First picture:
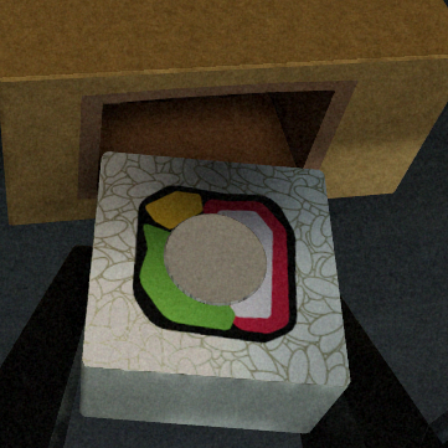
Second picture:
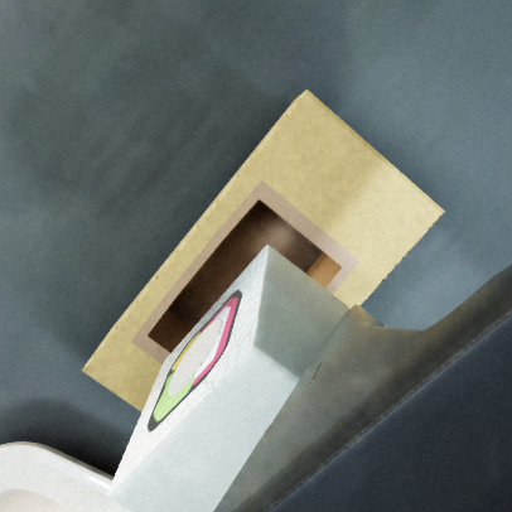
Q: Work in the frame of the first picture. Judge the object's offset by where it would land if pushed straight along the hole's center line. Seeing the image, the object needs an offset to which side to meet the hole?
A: The right

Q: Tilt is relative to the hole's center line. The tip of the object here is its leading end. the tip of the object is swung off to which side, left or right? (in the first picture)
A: right

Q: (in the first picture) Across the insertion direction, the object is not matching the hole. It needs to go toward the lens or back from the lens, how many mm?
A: Toward the lens, 3.4 mm.

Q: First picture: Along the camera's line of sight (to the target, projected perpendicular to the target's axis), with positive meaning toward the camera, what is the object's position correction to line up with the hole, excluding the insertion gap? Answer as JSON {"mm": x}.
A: {"mm": 3.4}

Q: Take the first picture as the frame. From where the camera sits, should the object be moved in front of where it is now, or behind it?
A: in front
